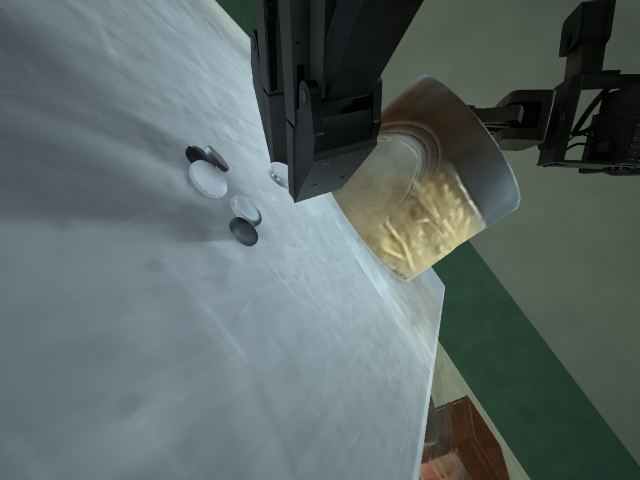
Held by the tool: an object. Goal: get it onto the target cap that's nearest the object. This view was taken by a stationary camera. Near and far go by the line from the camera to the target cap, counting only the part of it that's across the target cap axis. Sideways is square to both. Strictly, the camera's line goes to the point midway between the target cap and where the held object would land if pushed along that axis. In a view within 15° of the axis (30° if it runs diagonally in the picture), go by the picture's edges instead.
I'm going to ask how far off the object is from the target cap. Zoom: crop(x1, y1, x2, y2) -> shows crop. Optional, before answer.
crop(200, 130, 330, 260)
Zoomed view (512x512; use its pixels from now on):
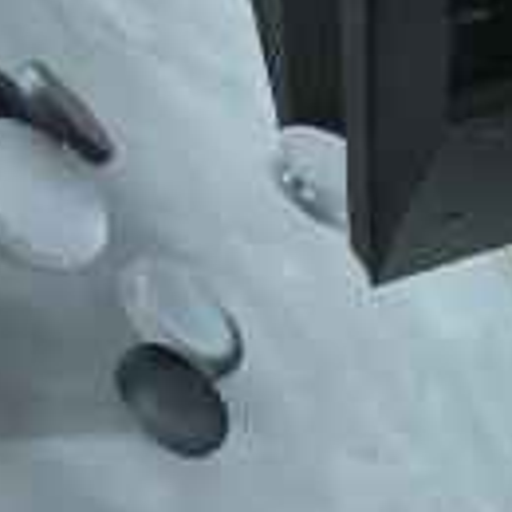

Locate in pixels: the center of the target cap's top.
(191, 311)

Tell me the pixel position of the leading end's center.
(335, 190)

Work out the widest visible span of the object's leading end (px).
157

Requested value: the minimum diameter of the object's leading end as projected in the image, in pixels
68

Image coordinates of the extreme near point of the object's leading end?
(310, 217)

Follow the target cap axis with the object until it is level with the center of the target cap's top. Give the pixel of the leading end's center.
(196, 312)

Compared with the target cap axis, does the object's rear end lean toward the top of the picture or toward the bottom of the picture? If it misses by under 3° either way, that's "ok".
Up

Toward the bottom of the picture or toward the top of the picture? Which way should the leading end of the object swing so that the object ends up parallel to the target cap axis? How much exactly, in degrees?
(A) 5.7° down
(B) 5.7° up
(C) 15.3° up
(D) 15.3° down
C

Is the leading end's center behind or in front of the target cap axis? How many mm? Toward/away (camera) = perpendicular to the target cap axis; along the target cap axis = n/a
0.7 mm behind

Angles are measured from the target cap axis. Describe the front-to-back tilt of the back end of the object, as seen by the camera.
Leaning toward the camera

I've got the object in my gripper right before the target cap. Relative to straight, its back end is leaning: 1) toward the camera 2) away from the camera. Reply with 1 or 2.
1
